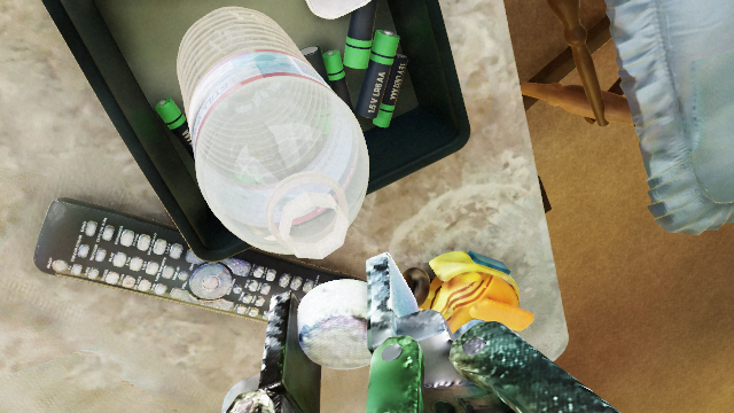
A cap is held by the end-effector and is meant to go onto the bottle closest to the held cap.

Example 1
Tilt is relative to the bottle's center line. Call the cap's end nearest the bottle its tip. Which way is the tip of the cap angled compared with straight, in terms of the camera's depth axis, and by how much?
Toward the camera, 4.0°
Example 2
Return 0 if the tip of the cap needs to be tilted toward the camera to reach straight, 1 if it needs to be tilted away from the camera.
1
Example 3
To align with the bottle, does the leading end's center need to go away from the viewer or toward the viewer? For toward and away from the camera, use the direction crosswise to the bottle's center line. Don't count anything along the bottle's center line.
Toward
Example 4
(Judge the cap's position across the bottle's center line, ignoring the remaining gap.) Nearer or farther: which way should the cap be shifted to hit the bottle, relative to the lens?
Nearer
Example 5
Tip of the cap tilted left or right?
Right
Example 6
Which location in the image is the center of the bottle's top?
(316, 231)
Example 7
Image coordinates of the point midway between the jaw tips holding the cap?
(346, 300)
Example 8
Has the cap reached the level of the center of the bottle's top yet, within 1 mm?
No
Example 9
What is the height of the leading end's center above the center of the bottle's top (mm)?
31.2
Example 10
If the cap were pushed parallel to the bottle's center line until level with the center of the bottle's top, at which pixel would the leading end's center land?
(318, 255)
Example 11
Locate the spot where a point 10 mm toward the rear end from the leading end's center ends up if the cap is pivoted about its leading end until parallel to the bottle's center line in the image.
(354, 334)
